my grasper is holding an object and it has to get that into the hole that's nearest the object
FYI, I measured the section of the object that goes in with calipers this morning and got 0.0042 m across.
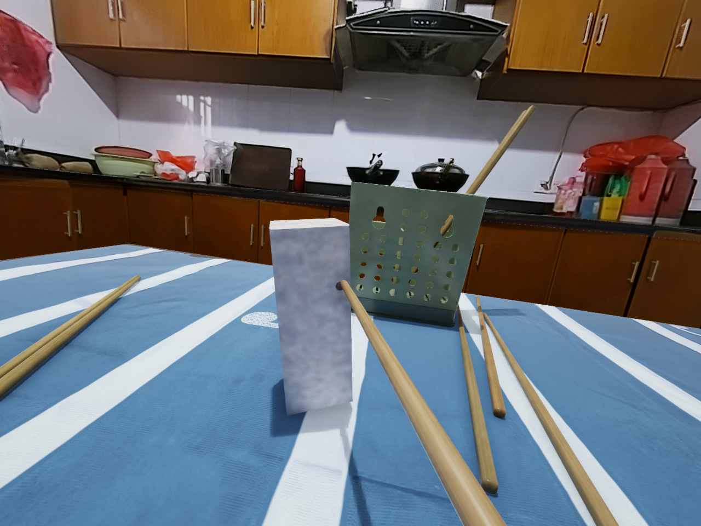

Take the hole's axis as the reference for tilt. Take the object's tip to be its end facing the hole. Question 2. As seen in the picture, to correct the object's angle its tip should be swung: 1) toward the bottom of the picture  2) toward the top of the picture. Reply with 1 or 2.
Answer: 1

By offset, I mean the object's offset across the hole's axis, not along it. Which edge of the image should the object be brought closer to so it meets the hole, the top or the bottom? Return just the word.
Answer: bottom

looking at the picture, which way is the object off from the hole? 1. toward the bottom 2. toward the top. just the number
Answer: 2

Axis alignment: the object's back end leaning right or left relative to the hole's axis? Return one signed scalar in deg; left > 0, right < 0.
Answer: 1.7

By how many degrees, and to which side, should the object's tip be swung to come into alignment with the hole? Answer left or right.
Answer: 1.7 degrees, left
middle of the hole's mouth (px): (340, 286)
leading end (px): (343, 282)
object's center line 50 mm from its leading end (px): (371, 331)
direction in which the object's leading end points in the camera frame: [-0.23, -0.29, 0.93]
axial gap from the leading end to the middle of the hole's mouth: 3 mm
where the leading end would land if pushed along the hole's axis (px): (341, 280)
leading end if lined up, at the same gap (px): (341, 287)
